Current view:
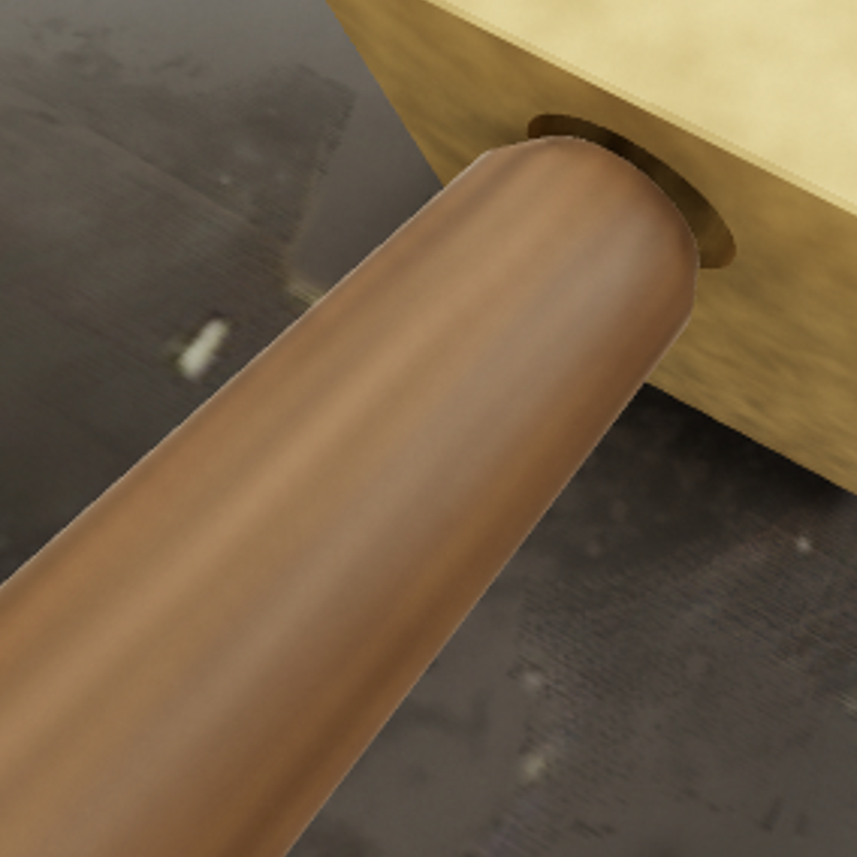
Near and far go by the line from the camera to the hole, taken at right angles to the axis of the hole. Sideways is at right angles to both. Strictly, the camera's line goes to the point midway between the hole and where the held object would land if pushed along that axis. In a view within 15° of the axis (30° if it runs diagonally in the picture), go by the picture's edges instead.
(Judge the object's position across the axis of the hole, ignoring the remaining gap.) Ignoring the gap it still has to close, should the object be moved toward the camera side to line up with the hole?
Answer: No
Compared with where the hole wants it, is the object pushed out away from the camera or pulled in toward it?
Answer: Pulled in
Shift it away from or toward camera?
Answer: Away
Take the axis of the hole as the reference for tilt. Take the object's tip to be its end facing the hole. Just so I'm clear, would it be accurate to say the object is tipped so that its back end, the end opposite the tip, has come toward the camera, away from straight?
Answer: Yes
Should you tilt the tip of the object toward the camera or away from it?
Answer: toward
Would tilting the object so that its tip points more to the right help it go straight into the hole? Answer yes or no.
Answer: no
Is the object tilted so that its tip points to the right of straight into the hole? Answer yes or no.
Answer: yes
